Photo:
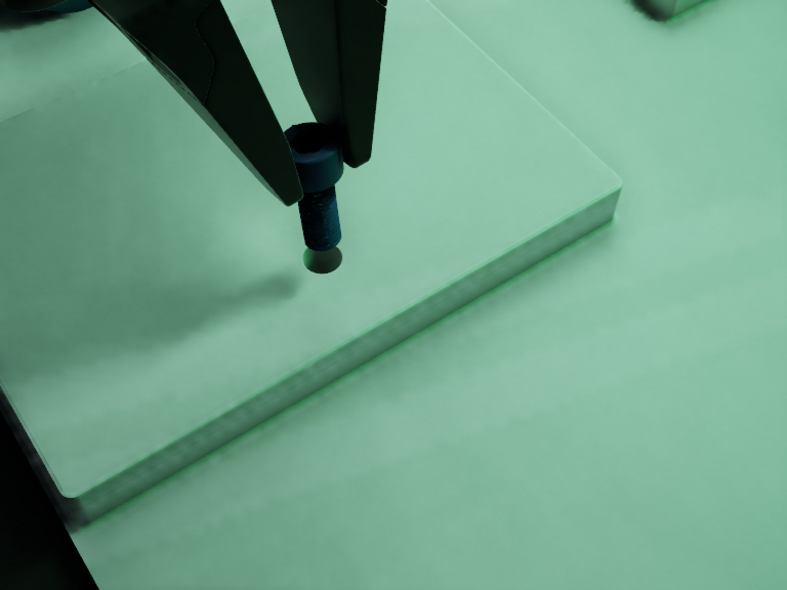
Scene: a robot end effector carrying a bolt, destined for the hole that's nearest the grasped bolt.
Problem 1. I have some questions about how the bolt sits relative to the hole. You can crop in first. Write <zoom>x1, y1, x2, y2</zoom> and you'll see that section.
<zoom>200, 110, 440, 350</zoom>
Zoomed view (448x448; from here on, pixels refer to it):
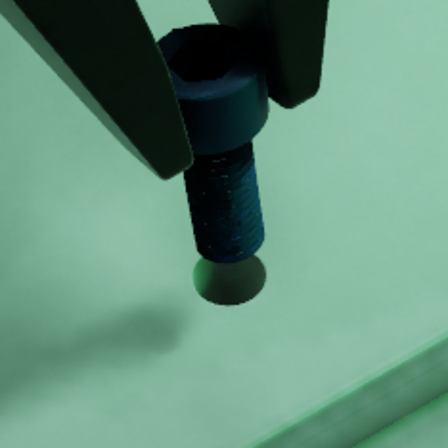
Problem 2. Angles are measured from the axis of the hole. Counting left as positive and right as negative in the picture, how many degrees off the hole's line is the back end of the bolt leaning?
4°
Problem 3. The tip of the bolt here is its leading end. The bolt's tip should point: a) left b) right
a
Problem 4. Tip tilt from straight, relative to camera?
6° toward the camera.
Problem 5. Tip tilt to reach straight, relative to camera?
6° away from the camera.
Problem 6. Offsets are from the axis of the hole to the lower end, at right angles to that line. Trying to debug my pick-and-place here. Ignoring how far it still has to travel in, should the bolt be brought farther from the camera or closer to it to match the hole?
Farther
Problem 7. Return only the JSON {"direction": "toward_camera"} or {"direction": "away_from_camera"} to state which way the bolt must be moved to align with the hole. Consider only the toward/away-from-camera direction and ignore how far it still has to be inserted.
{"direction": "away_from_camera"}
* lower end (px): [230, 241]
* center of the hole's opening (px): [228, 275]
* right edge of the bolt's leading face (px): [265, 237]
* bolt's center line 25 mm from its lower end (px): [205, 82]
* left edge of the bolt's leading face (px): [195, 245]
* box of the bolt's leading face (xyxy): [195, 216, 265, 266]
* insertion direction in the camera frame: [-0.02, 0.58, 0.82]
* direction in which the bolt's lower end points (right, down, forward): [0.06, 0.65, 0.76]
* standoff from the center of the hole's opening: 12 mm
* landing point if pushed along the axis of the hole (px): [234, 302]
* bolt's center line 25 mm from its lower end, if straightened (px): [222, 97]
